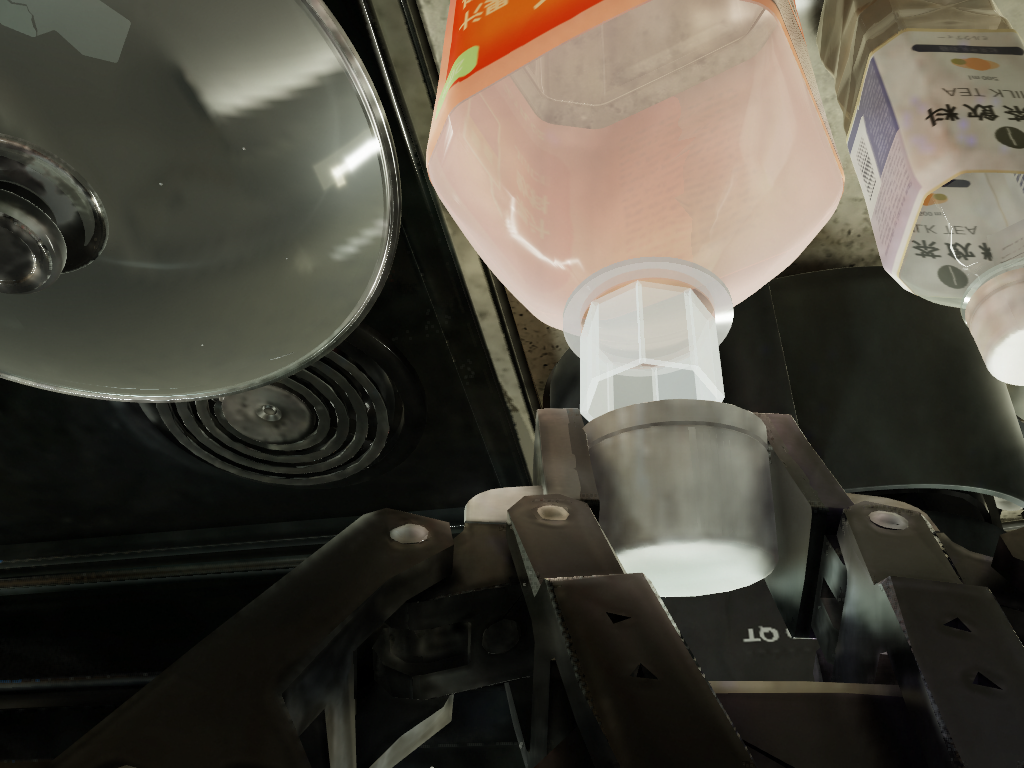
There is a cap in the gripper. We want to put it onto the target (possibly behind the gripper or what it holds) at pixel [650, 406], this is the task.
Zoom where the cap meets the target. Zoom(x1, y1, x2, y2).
zoom(370, 190, 830, 650)
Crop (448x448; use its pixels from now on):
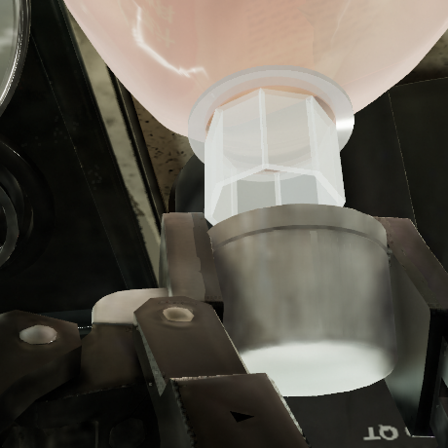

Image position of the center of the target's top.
(273, 210)

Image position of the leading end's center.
(291, 241)

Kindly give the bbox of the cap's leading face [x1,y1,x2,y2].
[200, 199, 385, 277]

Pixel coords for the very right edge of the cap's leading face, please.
(385, 235)

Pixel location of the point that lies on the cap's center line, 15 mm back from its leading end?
(298, 323)

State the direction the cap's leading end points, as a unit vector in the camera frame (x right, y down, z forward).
[0.00, -0.88, 0.48]

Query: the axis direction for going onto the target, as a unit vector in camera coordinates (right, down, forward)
[0.04, -0.76, 0.65]

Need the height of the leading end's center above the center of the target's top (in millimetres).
14.1

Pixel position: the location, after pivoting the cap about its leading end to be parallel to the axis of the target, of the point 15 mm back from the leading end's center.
(297, 314)

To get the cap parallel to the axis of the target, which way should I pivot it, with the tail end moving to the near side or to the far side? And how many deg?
13° to the near side

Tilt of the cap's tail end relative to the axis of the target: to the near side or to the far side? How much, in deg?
13° to the far side

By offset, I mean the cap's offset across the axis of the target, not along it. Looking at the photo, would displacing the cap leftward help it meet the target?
Yes

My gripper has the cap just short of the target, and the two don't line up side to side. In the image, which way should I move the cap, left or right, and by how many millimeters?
Left, 2.8 mm

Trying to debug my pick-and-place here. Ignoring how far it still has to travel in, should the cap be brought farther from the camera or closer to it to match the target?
Farther

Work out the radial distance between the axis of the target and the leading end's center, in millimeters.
8.7
